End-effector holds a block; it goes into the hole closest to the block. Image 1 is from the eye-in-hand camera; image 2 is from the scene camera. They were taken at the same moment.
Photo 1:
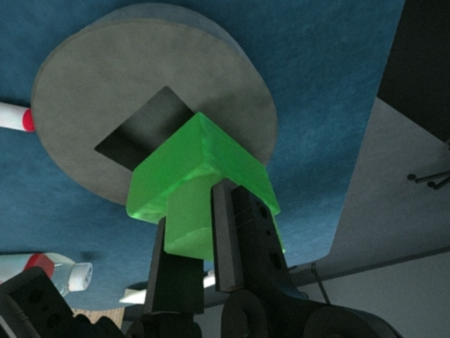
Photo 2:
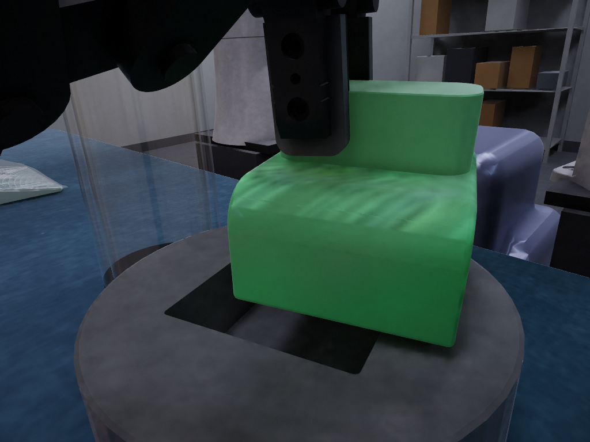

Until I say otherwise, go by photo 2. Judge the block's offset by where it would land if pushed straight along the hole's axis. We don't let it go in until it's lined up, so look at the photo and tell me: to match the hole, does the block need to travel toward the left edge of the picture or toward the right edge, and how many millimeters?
Toward the left edge, 21 mm
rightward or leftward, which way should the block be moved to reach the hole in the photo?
leftward
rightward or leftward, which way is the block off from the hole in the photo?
rightward
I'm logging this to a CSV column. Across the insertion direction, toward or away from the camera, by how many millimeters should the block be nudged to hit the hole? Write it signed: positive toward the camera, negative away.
2
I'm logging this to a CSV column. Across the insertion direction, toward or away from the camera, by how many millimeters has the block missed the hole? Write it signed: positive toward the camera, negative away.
-2
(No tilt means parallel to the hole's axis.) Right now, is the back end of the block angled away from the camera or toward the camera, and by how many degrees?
Toward the camera, 3 degrees
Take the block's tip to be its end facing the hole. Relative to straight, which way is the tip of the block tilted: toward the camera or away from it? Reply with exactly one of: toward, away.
away
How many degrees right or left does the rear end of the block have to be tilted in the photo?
2° left.
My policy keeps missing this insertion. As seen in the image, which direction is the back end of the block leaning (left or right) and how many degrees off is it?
Right, 2 degrees
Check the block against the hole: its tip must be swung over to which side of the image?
Right
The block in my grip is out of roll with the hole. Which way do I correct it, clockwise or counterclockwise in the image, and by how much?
Clockwise, by 6°.
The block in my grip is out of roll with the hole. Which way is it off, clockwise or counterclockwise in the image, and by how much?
Counterclockwise, by 6°.
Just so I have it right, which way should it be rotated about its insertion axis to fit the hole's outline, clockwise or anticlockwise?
Clockwise
